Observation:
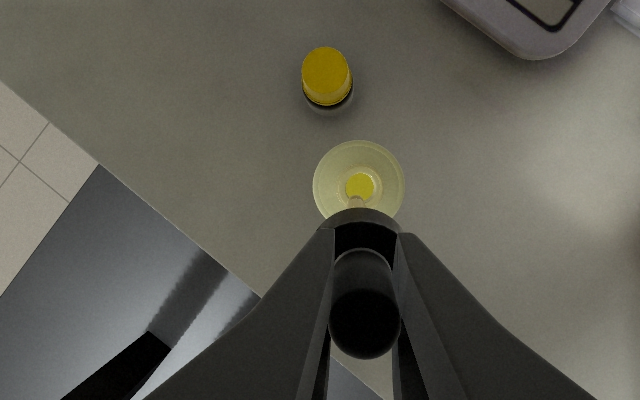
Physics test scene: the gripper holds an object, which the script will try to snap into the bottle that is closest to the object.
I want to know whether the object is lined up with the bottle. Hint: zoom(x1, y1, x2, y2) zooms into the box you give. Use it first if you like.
zoom(320, 130, 420, 230)
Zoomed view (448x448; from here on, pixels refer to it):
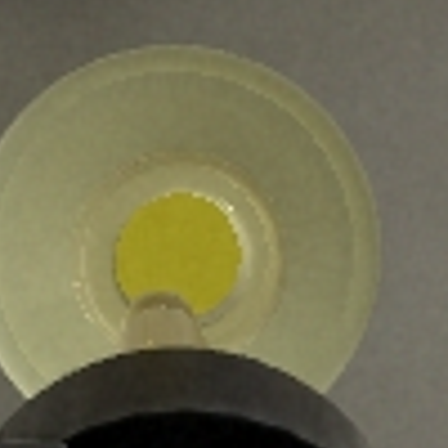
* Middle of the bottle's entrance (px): (182, 261)
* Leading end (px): (159, 320)
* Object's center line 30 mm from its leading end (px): (166, 414)
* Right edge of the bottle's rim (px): (251, 261)
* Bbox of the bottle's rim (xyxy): [115, 193, 250, 327]
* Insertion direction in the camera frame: [0.05, -0.05, 1.00]
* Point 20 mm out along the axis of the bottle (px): (191, 268)
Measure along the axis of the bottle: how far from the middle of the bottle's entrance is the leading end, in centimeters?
Unclear from nearly end-on: about 0.50 to 2.30 cm. A side view would help.
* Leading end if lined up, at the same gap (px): (186, 264)
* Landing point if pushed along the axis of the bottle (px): (157, 314)
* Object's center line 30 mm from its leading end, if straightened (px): (169, 345)
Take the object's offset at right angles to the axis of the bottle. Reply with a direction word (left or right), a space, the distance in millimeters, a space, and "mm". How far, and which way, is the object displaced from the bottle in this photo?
left 2.1 mm
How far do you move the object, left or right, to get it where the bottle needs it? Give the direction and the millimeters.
2.1 mm right
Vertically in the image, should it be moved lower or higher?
Higher
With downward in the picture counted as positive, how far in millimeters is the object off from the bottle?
+4.5 mm
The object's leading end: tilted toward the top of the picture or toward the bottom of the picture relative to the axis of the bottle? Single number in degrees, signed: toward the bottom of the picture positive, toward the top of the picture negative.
-9
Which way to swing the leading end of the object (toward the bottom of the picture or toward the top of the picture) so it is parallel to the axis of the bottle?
Down
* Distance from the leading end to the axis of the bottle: 0.49 cm
